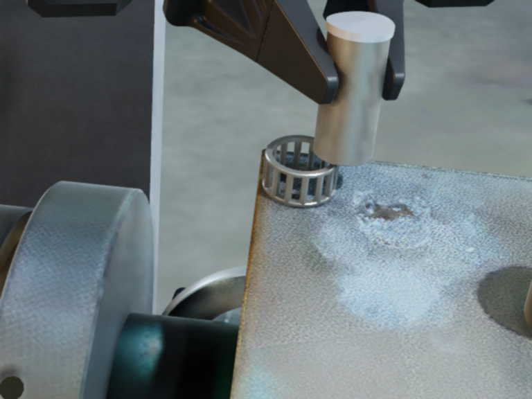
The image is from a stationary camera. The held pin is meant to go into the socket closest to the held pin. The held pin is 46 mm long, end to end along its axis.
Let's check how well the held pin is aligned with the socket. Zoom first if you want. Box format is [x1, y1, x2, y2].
[200, 0, 440, 240]
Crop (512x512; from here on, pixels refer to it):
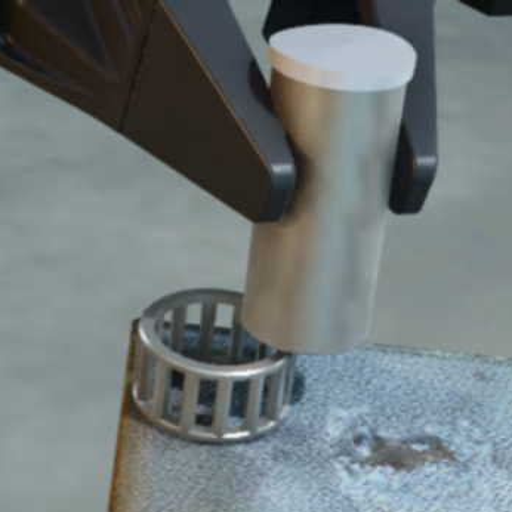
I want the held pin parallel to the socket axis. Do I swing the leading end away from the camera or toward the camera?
away
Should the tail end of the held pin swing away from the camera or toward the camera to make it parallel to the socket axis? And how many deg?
toward, 6°
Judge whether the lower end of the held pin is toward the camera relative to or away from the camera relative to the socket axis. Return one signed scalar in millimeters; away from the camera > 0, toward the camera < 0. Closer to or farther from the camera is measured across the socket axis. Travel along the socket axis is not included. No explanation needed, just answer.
2
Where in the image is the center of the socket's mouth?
(219, 329)
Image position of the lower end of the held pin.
(304, 328)
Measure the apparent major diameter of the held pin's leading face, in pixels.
128 px
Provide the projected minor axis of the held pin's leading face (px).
55 px
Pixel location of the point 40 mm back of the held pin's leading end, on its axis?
(337, 84)
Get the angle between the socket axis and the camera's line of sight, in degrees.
58°
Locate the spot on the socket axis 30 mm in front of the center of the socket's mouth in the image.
(239, 158)
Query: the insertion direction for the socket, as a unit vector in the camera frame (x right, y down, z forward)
[-0.08, 0.82, 0.57]
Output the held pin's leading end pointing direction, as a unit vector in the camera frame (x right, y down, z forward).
[-0.09, 0.87, 0.48]
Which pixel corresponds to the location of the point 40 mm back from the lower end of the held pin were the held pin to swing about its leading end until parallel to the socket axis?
(337, 95)
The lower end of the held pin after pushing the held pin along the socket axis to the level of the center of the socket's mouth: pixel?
(303, 334)
